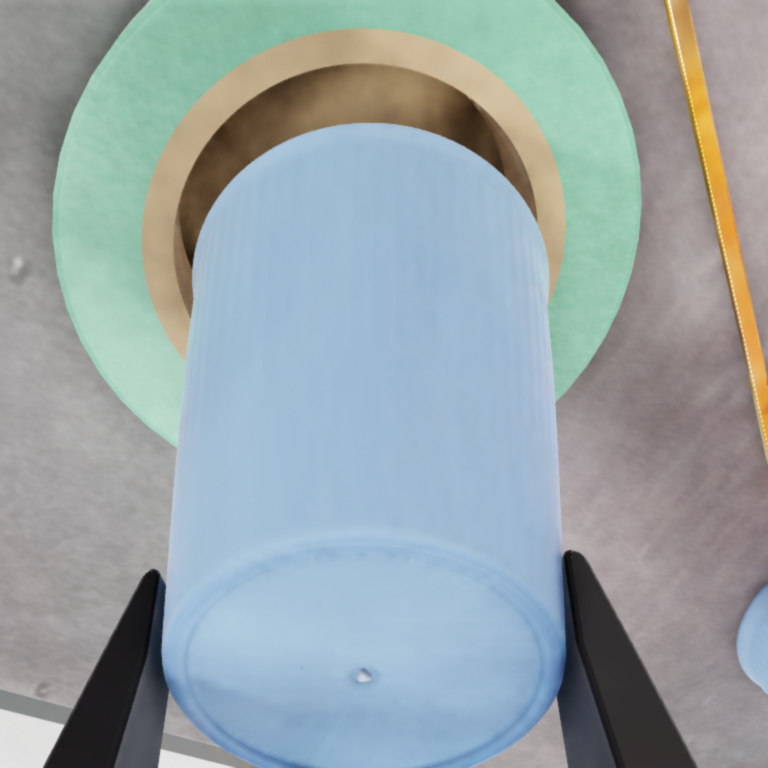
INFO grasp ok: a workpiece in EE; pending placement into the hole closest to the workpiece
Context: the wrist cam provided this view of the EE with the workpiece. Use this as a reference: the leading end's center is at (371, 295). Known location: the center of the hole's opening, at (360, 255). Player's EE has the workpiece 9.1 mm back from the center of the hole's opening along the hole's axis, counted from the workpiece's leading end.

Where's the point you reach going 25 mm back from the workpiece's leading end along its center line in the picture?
(370, 353)
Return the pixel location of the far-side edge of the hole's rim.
(413, 401)
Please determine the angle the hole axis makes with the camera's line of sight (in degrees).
22
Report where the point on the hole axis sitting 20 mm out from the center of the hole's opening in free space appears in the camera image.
(372, 286)
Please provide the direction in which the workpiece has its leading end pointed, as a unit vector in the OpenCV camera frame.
[0.00, -0.58, 0.81]
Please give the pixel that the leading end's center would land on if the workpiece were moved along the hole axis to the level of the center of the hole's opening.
(365, 280)
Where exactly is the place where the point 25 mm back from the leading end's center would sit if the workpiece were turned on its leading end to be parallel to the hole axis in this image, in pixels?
(387, 341)
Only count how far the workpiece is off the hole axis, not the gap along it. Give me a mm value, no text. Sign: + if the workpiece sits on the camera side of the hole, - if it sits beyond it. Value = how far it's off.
-6.8
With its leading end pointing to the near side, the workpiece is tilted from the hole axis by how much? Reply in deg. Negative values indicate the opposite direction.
4
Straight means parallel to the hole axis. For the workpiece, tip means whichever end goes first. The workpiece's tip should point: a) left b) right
a
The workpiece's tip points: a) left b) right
b
